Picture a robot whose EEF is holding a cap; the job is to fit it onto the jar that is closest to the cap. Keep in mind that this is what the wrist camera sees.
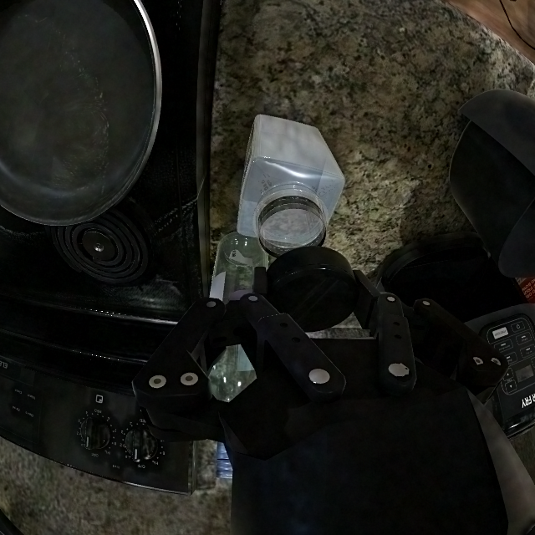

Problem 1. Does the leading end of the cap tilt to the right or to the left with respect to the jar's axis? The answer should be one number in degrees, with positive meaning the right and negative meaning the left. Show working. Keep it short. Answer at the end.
Leading end at (308, 281)
10 mm back along its center line: (310, 293)
If it were straight, that would be at (310, 294)
The difference has a component of 0.3 px to the right
At about 1.7 px/mm, that's 0.3 / 1.7 = 0.2 mm
Its back end leans asin(0.2 / 10) = 1° that way, so its leading end points to the left
So: -1

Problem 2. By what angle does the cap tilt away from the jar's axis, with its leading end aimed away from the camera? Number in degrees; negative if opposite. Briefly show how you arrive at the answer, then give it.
Leading end at (308, 281)
10 mm back along its center line: (310, 293)
If it were straight, that would be at (310, 294)
The difference has a component of 1.0 px nearer to the camera
At about 1.04 px/mm, that's 1.0 / 1.04 = 1.0 mm
Its back end leans asin(1.0 / 10) = 6° that way, so its leading end points further from the camera
So: 6

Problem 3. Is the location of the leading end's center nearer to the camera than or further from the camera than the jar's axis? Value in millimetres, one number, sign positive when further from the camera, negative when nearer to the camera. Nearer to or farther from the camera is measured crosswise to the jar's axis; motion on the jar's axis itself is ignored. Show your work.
Leading end at (308, 281), jar at (292, 236)
Gap along the axis ≈ 34.0 mm
Pushed straight on, it lands at (302, 244)
Its miss has a component of 9.2 px further from the camera
Scale that way ≈ 1.09 px/mm
Offset = 9.2 / 1.09 = 8.4 mm
So: 8.4

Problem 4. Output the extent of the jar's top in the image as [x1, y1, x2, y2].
[256, 206, 327, 261]

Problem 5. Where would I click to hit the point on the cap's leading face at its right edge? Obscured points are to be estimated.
(352, 274)

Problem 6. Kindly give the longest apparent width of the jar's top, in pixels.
71 px

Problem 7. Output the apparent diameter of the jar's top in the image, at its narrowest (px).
55 px

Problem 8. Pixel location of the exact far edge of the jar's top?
(296, 261)

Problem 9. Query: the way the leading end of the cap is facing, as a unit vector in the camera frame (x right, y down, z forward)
[-0.01, -0.65, 0.76]

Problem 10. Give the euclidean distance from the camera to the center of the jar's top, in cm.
18.8 cm

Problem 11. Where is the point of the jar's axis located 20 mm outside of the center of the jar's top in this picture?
(295, 257)

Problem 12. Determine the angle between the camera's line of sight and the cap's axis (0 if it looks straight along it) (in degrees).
44°

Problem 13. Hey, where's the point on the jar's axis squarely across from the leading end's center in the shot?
(297, 273)
